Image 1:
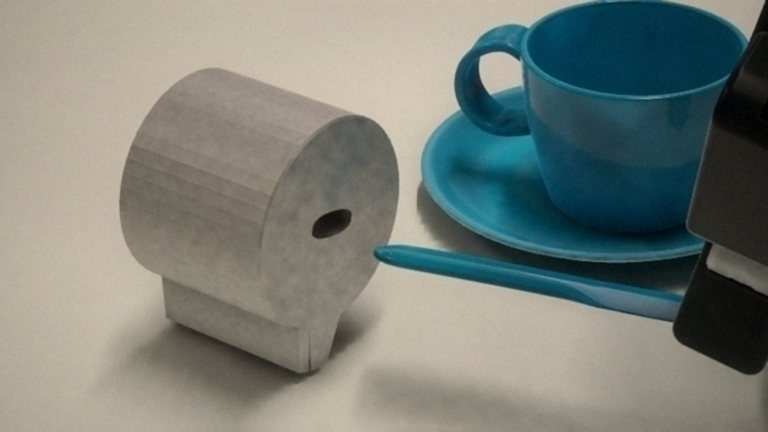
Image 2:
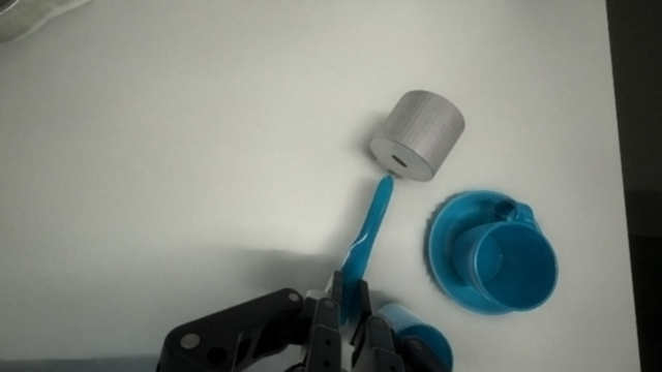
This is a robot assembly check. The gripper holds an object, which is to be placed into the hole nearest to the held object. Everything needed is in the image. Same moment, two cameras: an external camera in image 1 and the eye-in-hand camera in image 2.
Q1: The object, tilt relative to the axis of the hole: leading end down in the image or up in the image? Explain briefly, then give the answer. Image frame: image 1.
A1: Leading end at (376, 251)
50 mm back along its center line: (578, 289)
If it were straight, that would be at (554, 318)
The difference has a component of 35.9 px up in the image
At about 4.52 px/mm, that's 35.9 / 4.52 = 7.9 mm
Its tail end leans asin(7.9 / 50) = 9° that way, so its leading end points down in the image
=> Down
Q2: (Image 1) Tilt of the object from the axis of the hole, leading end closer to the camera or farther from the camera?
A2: Closer
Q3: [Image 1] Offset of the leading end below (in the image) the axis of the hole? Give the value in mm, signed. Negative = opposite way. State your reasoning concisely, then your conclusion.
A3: Leading end at (376, 251), hole at (332, 223)
Gap along the axis ≈ 12.2 mm
Pushed straight in, it lands at (334, 235)
Its miss has a component of 10.2 px down in the image
Scale that way ≈ 4.3 px/mm
Offset = 10.2 / 4.3 = 2.4 mm
=> 2.4
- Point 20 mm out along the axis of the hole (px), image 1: (400, 249)
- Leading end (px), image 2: (389, 176)
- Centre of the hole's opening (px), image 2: (399, 161)
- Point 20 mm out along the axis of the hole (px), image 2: (384, 183)
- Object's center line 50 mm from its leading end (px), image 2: (365, 240)
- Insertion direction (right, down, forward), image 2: [0.58, -0.80, 0.14]
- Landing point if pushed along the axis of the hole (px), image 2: (398, 163)
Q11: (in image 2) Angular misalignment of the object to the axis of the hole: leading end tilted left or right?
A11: Left
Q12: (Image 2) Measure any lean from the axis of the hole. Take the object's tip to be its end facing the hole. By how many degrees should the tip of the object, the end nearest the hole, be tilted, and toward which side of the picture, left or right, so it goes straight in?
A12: 13° to the right
